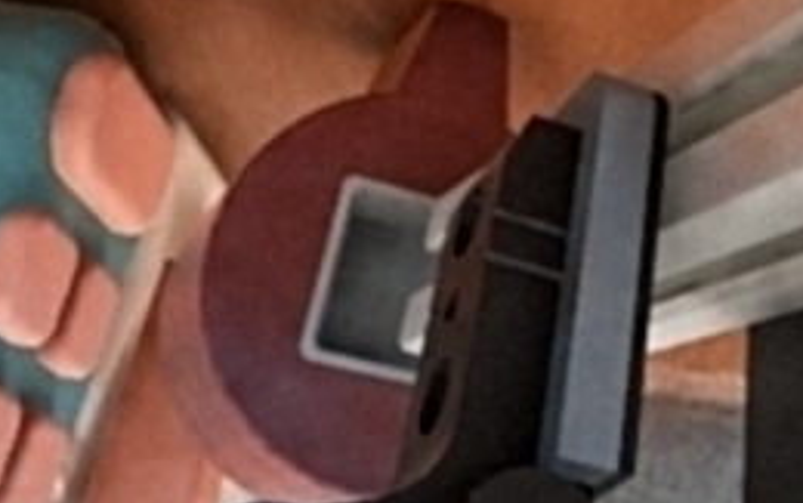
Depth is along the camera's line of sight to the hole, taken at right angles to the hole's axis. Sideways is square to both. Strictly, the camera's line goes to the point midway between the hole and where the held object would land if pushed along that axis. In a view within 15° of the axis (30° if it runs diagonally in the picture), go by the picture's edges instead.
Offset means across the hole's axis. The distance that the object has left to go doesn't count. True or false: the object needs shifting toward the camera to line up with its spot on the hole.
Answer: True
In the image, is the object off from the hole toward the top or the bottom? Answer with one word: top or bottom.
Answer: bottom
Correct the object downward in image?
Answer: No
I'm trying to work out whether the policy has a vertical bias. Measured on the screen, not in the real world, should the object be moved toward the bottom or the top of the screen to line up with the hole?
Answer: Top
